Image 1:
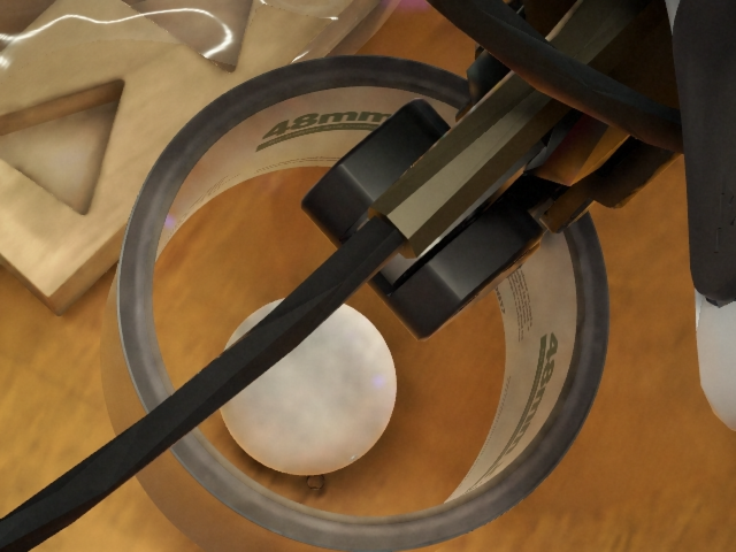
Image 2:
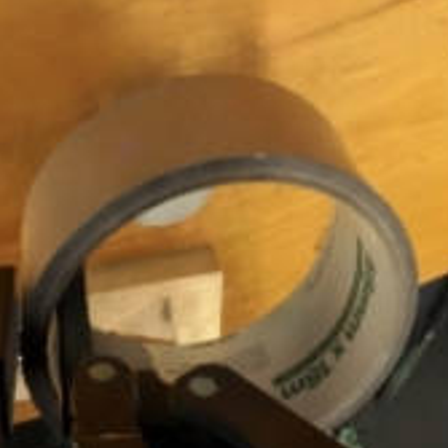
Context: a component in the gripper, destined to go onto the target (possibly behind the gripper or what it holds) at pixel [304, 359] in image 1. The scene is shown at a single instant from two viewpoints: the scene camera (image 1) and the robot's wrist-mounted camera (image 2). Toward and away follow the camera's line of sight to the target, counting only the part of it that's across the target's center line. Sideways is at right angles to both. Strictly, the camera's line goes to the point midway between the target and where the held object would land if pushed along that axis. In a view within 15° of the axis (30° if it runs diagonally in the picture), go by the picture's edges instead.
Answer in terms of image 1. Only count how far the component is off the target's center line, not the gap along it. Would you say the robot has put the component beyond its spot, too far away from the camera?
No
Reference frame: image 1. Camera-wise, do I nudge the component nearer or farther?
farther
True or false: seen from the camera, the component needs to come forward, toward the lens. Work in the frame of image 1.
False
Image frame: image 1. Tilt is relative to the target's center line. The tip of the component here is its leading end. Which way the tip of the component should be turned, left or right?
It should be turned to the right.
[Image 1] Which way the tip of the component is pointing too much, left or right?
It points too much to the left.
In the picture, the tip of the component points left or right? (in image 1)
left
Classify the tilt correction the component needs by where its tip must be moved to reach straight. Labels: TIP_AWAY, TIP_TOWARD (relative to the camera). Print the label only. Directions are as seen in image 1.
TIP_TOWARD
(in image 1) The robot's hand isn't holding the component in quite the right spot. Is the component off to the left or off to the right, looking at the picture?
It's off to the right.
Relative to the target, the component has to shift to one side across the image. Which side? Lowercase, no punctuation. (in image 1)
left
